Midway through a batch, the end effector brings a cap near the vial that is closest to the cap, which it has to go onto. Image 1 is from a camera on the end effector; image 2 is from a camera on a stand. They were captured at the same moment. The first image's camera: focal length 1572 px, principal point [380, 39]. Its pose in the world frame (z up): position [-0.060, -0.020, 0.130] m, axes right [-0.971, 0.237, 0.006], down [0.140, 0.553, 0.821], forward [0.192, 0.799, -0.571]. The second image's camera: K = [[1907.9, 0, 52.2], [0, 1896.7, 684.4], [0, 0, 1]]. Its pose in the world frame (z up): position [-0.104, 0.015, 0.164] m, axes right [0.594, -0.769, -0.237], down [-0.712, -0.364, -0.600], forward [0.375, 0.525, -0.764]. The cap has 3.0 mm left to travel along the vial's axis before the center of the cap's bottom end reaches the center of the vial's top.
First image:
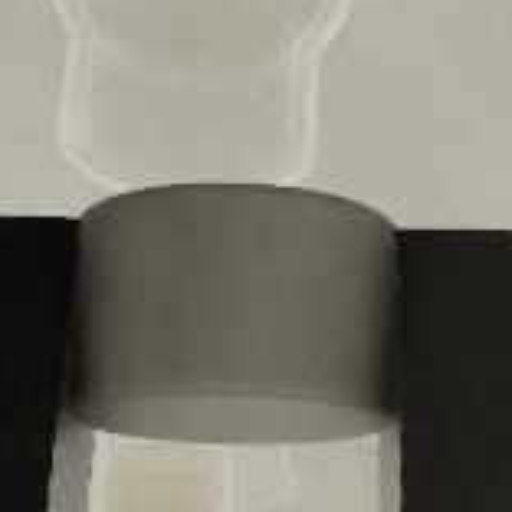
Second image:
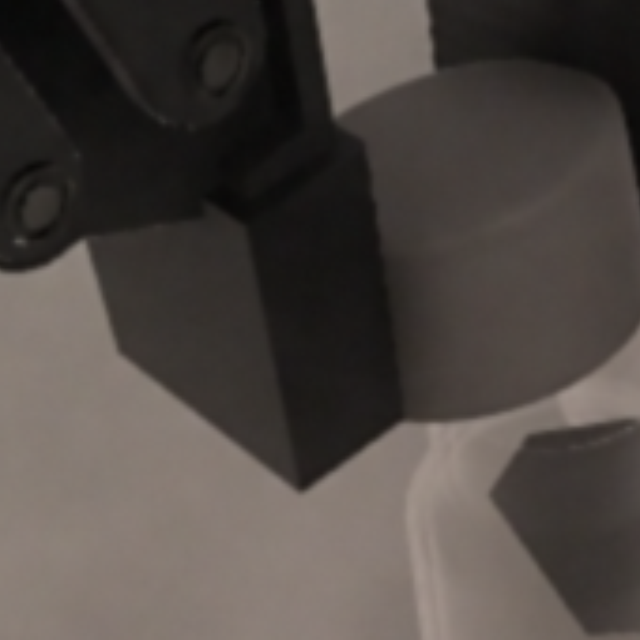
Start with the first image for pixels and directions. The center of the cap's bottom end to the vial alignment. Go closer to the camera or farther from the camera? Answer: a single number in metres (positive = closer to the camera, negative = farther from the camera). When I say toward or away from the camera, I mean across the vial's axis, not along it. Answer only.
0.0022
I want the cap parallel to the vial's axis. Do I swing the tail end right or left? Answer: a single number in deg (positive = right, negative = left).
0
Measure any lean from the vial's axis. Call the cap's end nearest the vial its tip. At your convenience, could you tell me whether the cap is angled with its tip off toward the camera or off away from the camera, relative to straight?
Toward
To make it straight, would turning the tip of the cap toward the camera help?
No
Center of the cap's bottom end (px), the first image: [239, 226]
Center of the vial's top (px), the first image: [186, 165]
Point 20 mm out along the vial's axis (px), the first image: [163, 478]
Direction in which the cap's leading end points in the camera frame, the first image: [0.01, -0.92, 0.38]
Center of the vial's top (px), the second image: [555, 348]
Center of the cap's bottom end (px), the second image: [483, 324]
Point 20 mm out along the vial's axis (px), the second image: [542, 72]
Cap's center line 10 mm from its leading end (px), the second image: [447, 180]
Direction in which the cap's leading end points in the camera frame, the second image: [0.35, 0.71, 0.61]
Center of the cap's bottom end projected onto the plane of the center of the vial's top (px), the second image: [486, 359]
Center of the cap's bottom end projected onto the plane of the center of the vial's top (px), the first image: [241, 185]
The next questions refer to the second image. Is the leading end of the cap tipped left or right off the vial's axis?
Right
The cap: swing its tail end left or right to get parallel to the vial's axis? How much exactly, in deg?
Right, 8°
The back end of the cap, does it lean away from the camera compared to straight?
Yes
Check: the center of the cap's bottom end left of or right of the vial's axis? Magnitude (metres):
Left, 0.0041 m
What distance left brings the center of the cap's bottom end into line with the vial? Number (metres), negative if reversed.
-0.0041
